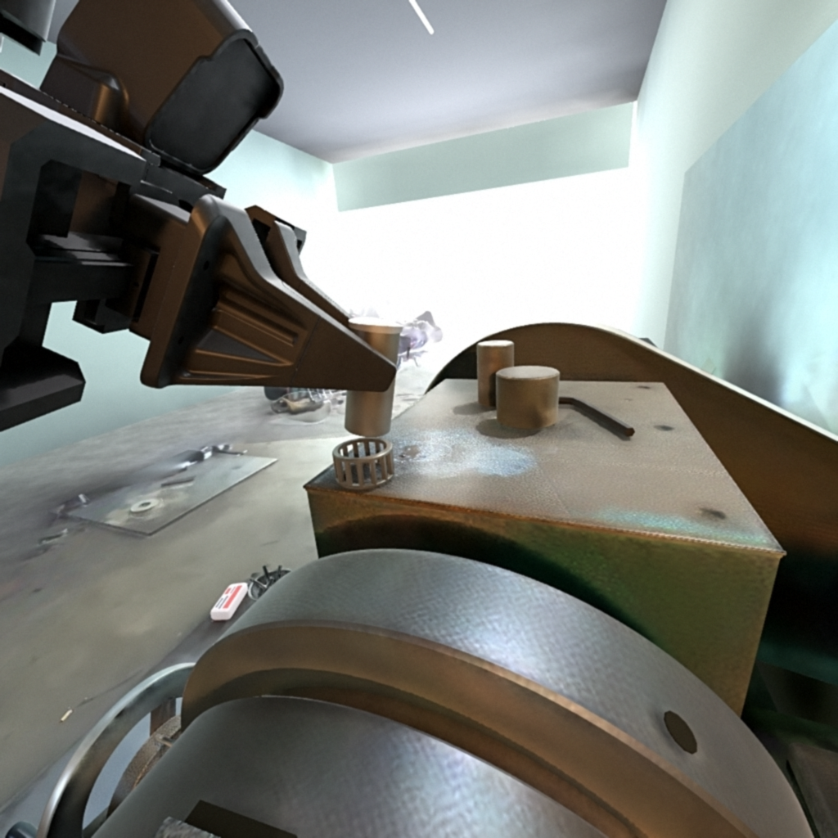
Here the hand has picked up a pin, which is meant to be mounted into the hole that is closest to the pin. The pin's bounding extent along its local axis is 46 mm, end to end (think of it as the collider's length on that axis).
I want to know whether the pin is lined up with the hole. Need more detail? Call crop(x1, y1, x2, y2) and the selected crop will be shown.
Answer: crop(280, 260, 510, 490)
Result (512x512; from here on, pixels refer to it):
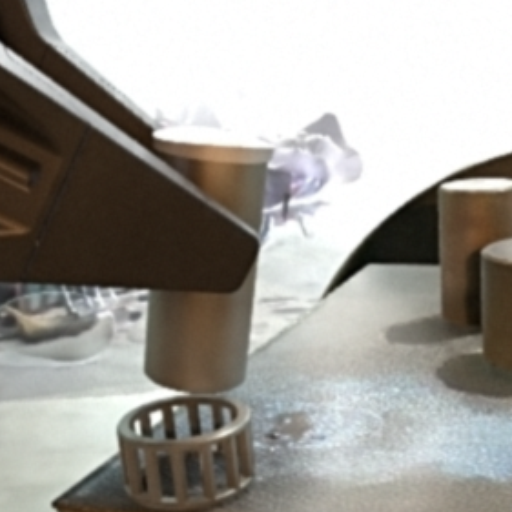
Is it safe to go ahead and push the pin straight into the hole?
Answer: Not yet. Swing the pin's rear end 10.4 degrees left and 3.2 degrees away from the camera, pivoting on its leading end. Shift the pin 3.0 mm left and 9.7 mm towards the camera. Then guide it straight in.
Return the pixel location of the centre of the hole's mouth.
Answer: [183, 417]
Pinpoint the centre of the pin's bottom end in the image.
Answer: [194, 375]
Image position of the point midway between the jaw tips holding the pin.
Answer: [250, 255]
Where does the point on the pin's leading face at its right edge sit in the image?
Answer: [245, 377]
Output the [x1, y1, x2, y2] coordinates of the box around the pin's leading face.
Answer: [143, 357, 245, 395]
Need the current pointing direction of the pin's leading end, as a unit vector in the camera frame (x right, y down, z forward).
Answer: [-0.12, 0.94, 0.33]
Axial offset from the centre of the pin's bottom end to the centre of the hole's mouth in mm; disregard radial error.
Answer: 4.6 mm
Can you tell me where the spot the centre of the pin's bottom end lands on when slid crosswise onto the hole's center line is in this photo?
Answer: [181, 394]
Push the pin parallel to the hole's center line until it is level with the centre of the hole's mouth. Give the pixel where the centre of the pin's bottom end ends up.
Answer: [197, 397]
